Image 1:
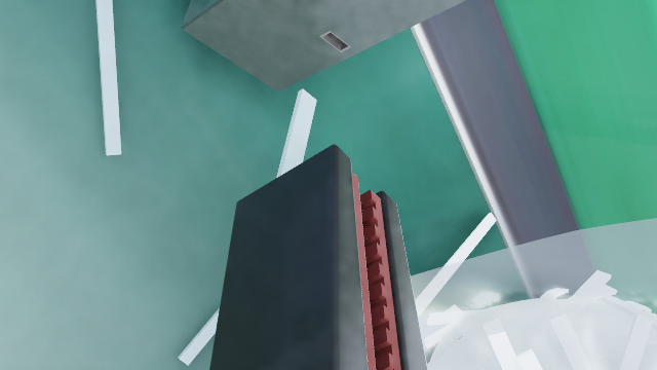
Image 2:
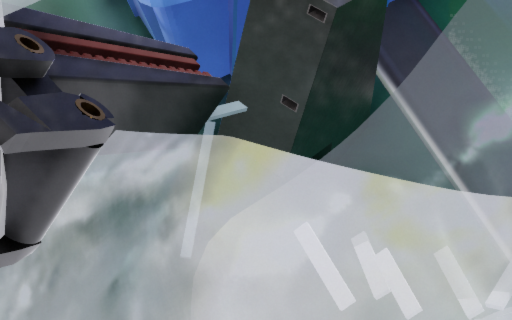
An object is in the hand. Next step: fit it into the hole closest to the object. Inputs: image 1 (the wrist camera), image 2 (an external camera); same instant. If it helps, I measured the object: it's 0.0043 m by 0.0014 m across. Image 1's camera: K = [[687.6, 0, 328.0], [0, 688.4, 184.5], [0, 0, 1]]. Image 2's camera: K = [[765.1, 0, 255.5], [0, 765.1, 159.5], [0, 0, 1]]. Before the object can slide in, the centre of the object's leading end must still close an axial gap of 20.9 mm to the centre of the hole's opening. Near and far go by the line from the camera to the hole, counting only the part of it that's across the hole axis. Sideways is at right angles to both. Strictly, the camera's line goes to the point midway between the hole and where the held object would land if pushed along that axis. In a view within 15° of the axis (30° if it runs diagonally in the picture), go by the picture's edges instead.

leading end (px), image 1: (307, 95)
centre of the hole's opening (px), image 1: (335, 41)
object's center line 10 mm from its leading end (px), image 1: (299, 130)
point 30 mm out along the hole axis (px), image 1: (307, 149)
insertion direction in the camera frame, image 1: [0.21, -0.88, 0.42]
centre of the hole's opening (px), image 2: (289, 103)
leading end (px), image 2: (242, 105)
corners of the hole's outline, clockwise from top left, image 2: (283, 95), (297, 103), (295, 111), (281, 102)
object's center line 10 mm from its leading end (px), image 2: (223, 110)
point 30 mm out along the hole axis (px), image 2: (237, 135)
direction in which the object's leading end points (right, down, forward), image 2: [0.61, -0.21, 0.77]
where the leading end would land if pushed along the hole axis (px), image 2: (278, 85)
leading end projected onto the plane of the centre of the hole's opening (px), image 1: (328, 20)
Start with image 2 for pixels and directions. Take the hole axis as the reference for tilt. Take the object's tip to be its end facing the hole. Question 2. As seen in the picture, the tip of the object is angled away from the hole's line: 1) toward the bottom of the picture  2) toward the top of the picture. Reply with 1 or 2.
1
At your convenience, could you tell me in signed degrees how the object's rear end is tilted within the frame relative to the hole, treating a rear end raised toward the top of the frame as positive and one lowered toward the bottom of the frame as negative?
+10°
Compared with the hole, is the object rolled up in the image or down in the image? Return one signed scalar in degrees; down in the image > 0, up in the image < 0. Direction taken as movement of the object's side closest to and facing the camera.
1
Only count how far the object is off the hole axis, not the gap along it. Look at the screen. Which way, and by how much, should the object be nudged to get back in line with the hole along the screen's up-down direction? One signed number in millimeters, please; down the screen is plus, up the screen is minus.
+8 mm
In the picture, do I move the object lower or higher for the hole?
Move it lower in the picture.
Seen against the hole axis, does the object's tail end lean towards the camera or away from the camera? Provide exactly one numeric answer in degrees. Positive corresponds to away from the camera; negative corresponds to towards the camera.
-6
